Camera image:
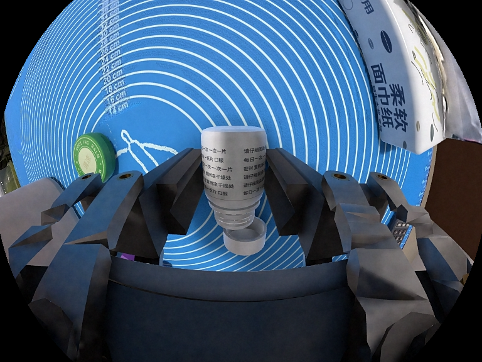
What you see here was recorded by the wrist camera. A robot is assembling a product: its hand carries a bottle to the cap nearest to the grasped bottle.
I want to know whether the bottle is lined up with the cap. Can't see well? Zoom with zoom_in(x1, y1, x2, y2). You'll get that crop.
zoom_in(140, 130, 320, 310)
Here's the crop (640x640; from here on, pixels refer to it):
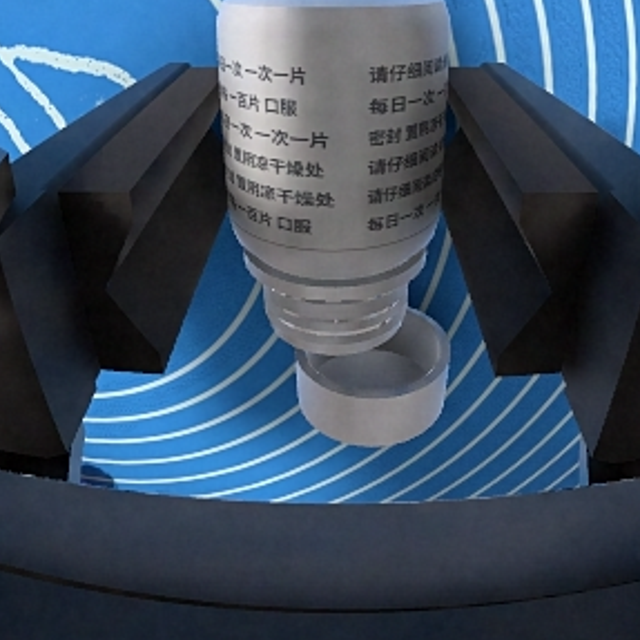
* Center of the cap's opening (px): (372,343)
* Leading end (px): (336,314)
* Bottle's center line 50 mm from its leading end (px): (333,45)
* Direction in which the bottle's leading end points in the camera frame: [-0.01, 0.93, 0.38]
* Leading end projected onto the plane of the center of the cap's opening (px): (336,355)
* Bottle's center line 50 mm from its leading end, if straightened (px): (334,46)
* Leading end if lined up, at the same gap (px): (373,302)
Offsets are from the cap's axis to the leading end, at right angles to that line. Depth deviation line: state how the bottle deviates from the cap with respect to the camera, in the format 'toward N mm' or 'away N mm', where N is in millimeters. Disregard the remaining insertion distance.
toward 4.0 mm
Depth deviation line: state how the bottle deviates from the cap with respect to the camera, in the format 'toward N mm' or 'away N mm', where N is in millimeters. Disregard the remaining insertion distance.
toward 4.0 mm
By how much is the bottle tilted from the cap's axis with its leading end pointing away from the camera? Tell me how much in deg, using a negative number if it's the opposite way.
-1
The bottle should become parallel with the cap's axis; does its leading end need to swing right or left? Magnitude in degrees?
0°
